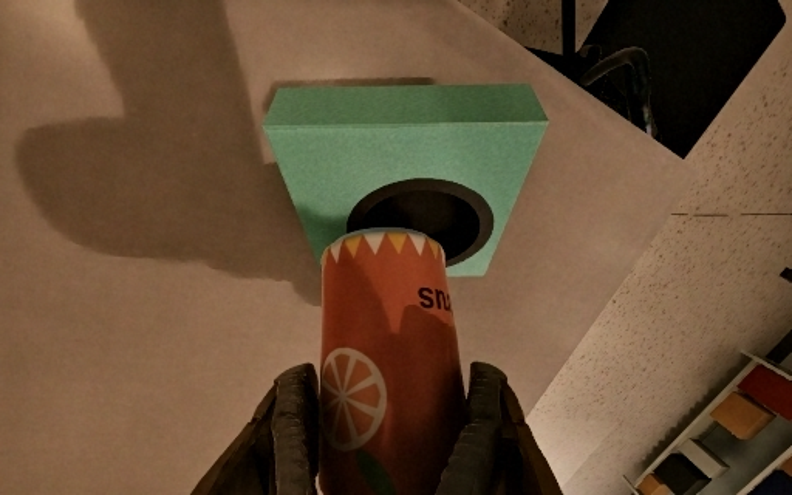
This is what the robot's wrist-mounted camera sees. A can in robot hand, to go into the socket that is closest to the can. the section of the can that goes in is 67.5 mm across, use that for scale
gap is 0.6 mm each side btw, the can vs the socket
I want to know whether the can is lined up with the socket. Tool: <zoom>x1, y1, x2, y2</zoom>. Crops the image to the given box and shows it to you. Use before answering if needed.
<zoom>230, 25, 700, 495</zoom>
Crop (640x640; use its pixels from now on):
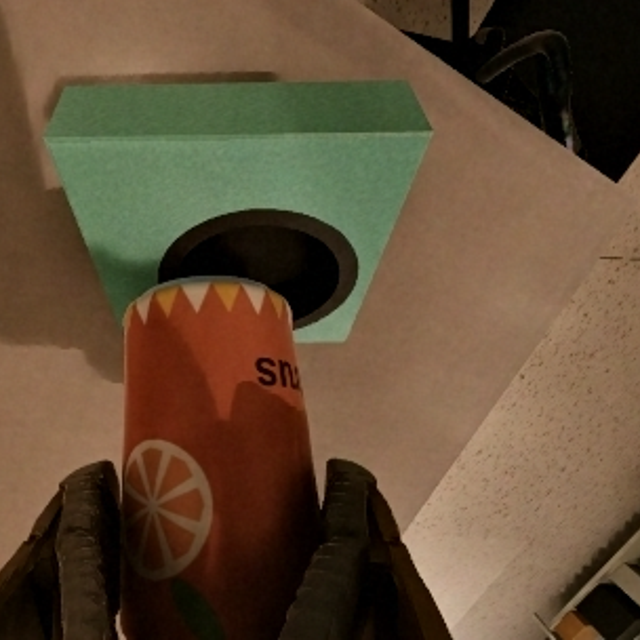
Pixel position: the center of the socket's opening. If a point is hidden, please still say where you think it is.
(257, 284)
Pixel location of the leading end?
(206, 302)
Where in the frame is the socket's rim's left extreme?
(176, 285)
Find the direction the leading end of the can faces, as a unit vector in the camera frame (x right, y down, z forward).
[-0.08, -0.92, 0.38]
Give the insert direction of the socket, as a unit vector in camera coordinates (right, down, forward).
[0.00, -0.81, 0.59]
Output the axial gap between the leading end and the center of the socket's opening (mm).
9
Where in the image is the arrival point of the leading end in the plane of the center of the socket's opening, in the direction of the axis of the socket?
(207, 285)
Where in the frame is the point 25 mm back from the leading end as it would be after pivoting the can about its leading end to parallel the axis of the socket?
(205, 356)
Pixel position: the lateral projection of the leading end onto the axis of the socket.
(258, 301)
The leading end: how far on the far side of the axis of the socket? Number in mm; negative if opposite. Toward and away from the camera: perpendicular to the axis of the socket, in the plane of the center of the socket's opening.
0
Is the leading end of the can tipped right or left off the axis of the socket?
Left
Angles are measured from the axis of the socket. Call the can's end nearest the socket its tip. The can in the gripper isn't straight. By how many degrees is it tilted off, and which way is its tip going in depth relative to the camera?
14°, tip toward the camera
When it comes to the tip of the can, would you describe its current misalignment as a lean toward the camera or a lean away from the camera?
Toward
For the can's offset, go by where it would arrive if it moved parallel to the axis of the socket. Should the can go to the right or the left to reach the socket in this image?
The right
